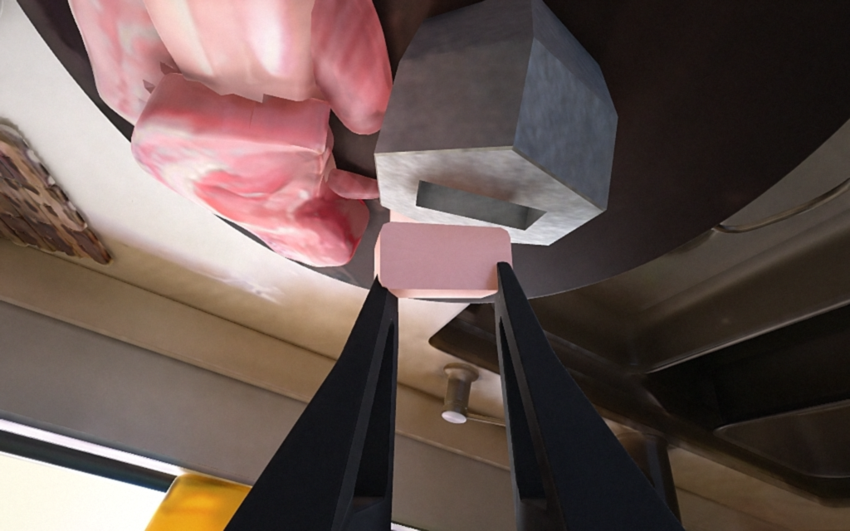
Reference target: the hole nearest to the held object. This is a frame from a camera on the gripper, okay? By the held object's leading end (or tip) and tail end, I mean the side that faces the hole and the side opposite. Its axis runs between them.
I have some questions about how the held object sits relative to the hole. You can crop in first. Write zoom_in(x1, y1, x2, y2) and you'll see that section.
zoom_in(270, 40, 620, 390)
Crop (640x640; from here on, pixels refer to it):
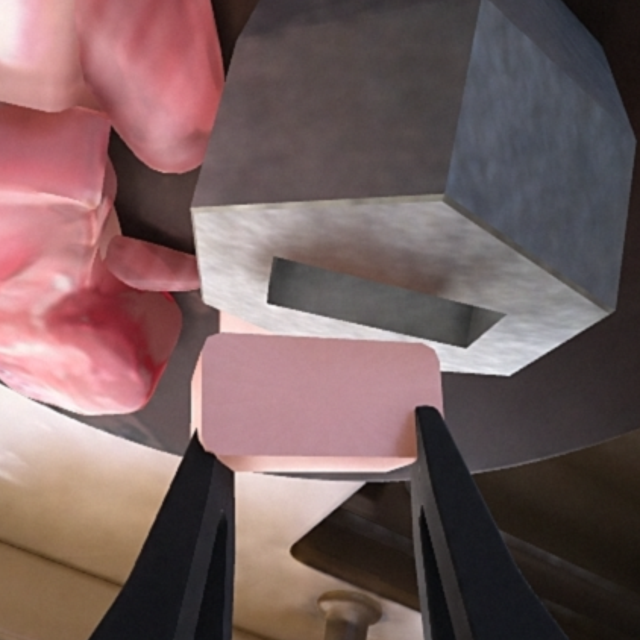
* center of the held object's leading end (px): (308,355)
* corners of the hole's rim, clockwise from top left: (272,256), (508,312), (463,350), (266,303)
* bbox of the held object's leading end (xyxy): [194, 331, 436, 375]
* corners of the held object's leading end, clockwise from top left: (205,331), (436,342), (390,375), (194,367)
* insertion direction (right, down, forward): [0.22, -0.95, 0.21]
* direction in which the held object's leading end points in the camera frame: [-0.02, -0.98, 0.20]
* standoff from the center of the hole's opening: 12 mm
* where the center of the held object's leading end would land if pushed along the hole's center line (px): (323,291)
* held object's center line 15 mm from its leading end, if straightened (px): (290,439)
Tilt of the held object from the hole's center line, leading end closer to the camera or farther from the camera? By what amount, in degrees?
closer, 1 deg
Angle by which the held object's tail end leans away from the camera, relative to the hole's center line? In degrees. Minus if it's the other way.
+1
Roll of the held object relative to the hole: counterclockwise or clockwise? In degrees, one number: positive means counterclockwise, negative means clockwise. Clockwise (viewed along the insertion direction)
-8
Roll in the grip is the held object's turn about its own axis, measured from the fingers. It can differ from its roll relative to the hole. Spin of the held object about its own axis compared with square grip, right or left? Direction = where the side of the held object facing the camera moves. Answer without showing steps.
right
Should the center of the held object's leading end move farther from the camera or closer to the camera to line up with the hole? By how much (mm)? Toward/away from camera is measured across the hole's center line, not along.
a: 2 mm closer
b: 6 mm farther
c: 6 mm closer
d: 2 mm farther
d
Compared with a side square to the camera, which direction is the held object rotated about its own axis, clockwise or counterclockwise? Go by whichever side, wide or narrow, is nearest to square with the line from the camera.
clockwise
